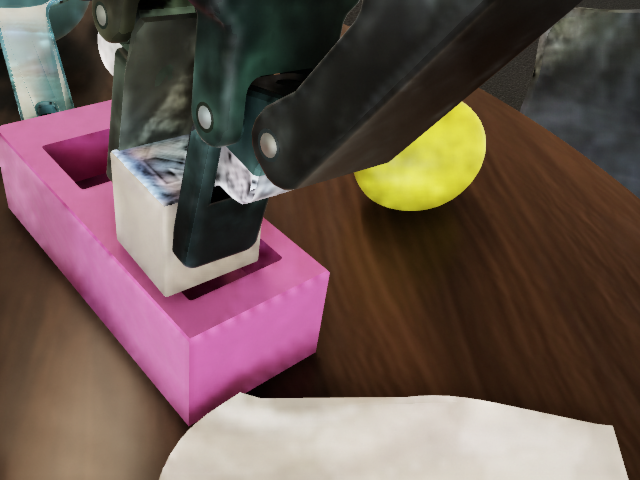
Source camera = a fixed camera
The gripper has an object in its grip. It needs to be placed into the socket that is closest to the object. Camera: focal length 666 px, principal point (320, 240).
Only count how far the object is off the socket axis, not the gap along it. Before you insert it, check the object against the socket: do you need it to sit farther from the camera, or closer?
Farther

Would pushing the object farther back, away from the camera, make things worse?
No

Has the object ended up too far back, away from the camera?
No

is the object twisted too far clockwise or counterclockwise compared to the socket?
clockwise

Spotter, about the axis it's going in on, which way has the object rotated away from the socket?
Clockwise

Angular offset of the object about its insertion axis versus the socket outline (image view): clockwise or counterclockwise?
clockwise

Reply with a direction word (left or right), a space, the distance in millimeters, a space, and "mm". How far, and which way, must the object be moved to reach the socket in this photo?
right 5.5 mm

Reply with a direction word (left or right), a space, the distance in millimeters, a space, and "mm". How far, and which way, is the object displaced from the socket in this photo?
left 5.5 mm
